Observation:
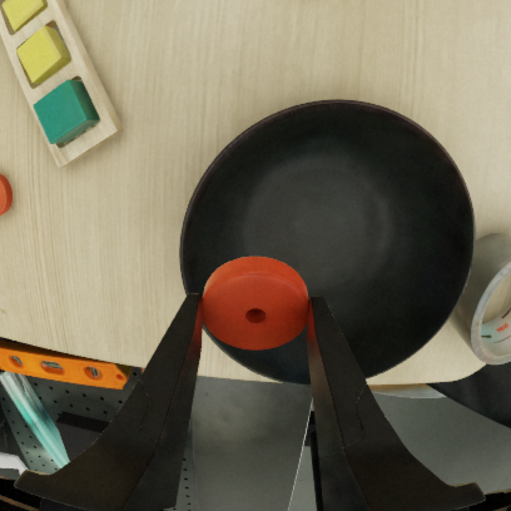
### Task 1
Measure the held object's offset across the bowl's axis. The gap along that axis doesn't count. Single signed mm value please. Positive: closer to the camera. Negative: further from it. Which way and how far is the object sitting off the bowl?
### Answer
24.7
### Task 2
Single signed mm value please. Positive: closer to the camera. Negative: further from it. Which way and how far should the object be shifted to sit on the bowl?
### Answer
-24.7
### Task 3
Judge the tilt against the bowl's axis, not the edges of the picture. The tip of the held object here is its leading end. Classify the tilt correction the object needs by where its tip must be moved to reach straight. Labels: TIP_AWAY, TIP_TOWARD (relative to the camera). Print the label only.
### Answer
TIP_AWAY
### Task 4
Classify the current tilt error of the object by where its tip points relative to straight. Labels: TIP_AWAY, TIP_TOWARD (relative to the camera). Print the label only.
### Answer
TIP_TOWARD
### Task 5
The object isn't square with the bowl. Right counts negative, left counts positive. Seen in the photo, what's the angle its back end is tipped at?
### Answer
4.4°
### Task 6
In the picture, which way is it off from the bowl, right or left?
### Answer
left
